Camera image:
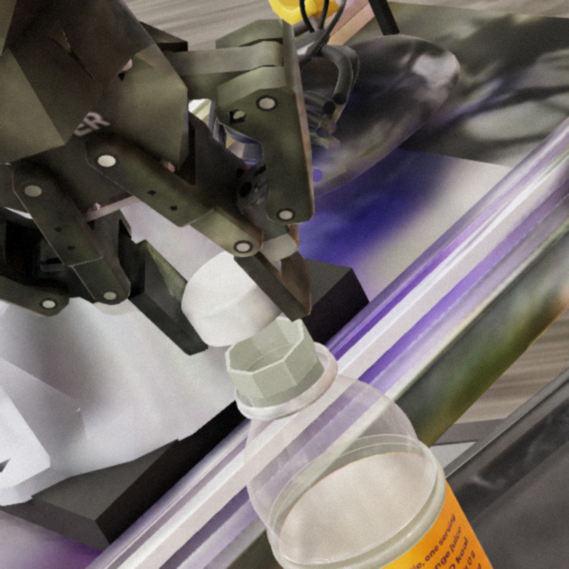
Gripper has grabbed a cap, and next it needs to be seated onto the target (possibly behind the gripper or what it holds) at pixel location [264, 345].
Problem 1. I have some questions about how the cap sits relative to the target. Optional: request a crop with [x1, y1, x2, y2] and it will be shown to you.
[160, 230, 360, 430]
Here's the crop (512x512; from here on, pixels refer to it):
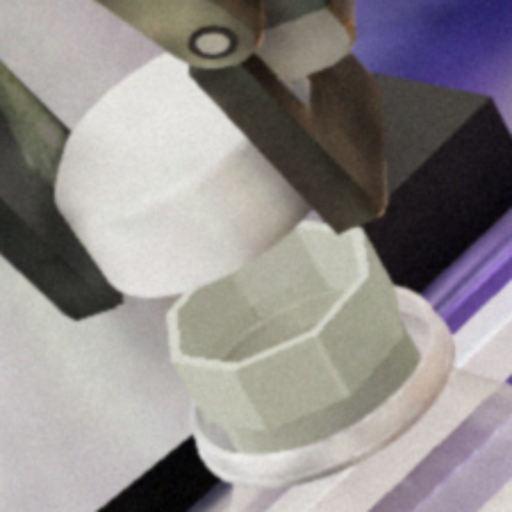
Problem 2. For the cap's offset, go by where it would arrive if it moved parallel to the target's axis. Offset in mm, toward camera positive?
-1.3 mm
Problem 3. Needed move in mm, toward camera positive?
1.3 mm
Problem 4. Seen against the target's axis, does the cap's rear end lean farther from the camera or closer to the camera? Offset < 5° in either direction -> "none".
none
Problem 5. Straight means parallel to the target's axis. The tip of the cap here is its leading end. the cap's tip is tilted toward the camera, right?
yes
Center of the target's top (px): [266, 294]
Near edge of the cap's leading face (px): [256, 260]
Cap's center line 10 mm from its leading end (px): [182, 141]
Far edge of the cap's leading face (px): [192, 145]
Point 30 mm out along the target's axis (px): [163, 108]
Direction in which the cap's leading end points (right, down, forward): [0.49, 0.74, 0.46]
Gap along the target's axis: 13.8 mm
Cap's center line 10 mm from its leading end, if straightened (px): [189, 139]
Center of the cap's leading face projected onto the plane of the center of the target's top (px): [270, 286]
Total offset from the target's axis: 1.6 mm
